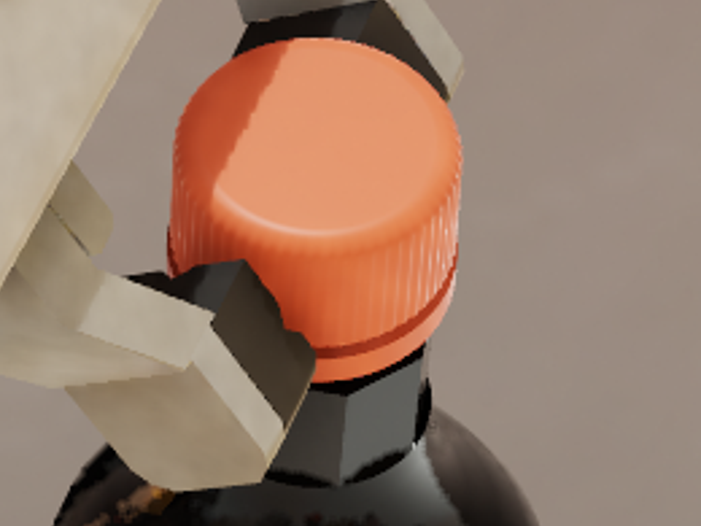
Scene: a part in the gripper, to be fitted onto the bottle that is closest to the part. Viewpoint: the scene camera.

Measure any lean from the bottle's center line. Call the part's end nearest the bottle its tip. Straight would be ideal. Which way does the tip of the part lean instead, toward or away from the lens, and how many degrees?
Away from the lens, 3°

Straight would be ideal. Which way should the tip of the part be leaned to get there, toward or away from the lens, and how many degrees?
Toward the lens, 3°

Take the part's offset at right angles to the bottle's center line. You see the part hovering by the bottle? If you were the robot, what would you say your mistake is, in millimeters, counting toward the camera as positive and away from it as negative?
-3.0 mm

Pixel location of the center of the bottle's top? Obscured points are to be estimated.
(320, 305)

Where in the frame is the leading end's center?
(310, 268)

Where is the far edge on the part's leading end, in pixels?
(318, 158)

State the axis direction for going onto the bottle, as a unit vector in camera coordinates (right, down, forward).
[-0.03, 0.66, 0.75]

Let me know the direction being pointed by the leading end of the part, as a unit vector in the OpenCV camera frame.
[-0.02, 0.62, 0.78]

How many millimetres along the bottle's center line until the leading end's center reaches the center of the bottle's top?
2.2 mm

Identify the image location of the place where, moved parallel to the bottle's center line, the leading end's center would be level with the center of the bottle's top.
(309, 282)
